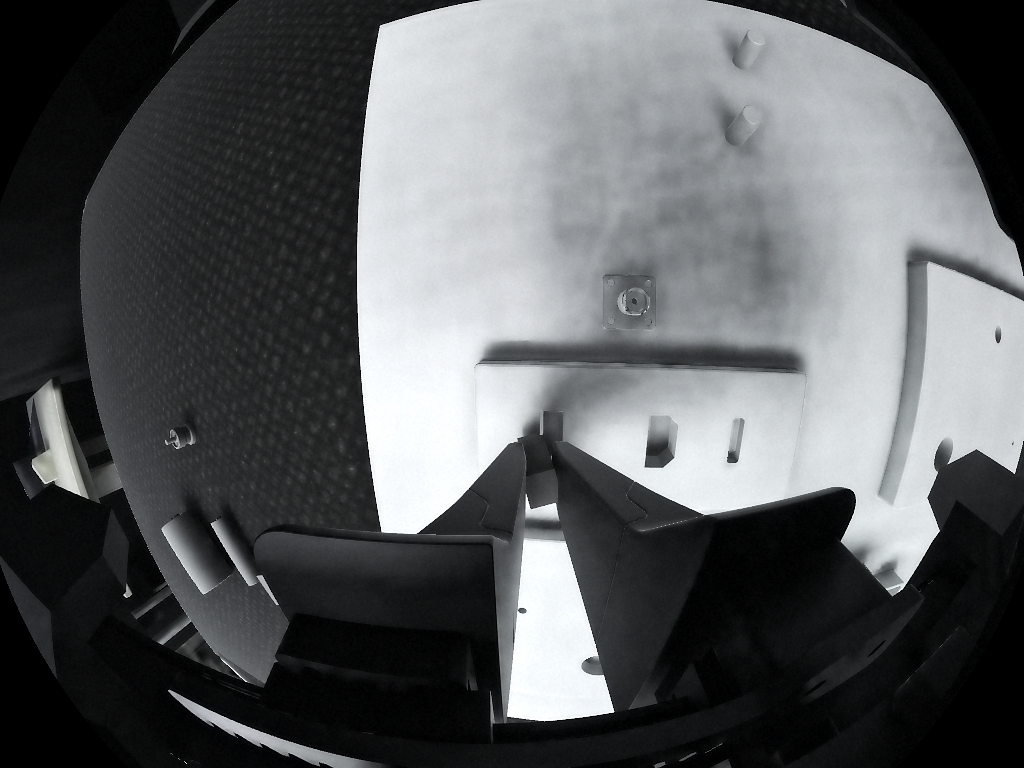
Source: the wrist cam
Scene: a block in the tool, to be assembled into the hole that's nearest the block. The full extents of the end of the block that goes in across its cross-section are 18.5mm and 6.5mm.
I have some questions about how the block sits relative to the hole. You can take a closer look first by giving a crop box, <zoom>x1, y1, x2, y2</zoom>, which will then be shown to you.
<zoom>480, 390, 640, 550</zoom>
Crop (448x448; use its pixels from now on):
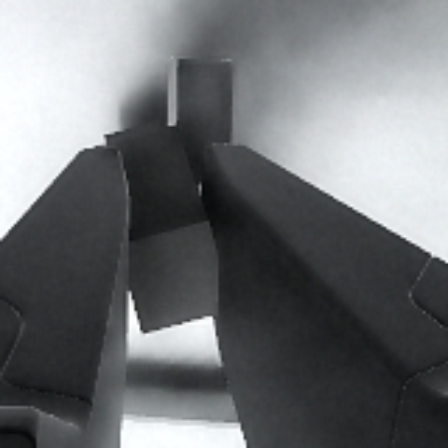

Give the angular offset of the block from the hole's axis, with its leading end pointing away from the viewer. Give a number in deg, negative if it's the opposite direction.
9

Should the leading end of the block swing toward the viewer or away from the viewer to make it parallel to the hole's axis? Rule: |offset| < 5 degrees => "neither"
toward

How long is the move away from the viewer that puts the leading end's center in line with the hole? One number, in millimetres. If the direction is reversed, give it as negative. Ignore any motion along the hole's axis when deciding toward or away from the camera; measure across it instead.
-8.4

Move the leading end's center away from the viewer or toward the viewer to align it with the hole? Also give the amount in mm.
toward, 8.4 mm

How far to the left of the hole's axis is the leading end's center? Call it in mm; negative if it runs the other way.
3.4

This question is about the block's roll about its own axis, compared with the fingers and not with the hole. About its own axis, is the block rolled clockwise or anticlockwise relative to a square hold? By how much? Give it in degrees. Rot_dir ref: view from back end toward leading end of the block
anticlockwise, 14 degrees

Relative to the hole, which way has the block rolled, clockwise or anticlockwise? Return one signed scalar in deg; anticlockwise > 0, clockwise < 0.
15

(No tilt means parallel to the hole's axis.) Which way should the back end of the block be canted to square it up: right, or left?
It should be canted left.

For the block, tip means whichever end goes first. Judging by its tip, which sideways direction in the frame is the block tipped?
Left

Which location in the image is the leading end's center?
(149, 200)

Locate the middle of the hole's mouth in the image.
(198, 139)

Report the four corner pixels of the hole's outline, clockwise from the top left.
(167, 58), (232, 60), (228, 216), (166, 212)

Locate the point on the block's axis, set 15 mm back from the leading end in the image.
(163, 241)

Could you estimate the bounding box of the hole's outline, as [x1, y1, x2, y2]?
[166, 58, 232, 216]

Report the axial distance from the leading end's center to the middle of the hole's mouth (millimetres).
2.5 mm

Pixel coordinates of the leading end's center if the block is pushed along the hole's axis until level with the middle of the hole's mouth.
(152, 192)

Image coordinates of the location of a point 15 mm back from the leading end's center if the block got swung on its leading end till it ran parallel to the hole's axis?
(130, 254)
